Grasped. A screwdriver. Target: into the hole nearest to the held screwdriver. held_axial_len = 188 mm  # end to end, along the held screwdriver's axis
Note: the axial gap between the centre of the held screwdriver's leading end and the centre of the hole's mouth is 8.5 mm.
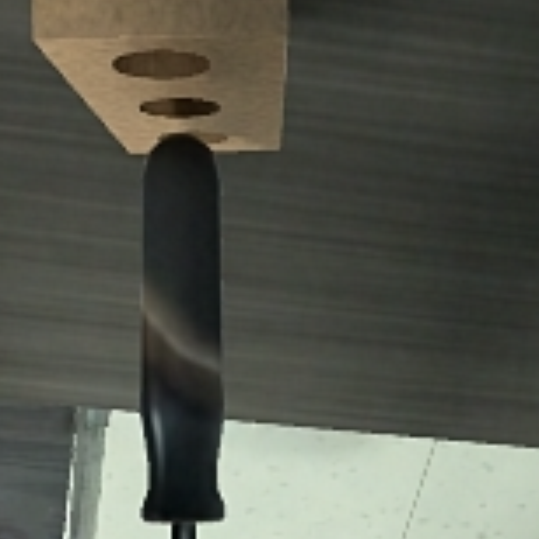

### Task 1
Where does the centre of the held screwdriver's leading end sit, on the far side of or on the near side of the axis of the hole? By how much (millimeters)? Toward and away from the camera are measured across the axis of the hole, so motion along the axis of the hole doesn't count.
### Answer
Can't tell exactly from this view: probably between 11 mm to the near side and 4 mm to the far side. I'd look again from closer, or from another side.

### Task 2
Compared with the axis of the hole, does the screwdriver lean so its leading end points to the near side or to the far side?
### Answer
far side

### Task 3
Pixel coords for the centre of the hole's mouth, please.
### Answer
(180, 108)

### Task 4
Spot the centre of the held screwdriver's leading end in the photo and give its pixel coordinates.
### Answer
(180, 138)

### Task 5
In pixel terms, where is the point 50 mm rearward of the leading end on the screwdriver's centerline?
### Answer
(182, 346)

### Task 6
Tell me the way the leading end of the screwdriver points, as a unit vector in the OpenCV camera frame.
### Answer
[-0.01, -0.97, 0.24]

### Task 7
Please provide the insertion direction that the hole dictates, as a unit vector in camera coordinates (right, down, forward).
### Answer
[-0.01, -1.00, -0.03]

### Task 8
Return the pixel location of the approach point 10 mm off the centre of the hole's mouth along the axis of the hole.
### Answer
(180, 150)

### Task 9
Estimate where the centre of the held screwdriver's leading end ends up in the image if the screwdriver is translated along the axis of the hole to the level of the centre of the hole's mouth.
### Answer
(180, 102)
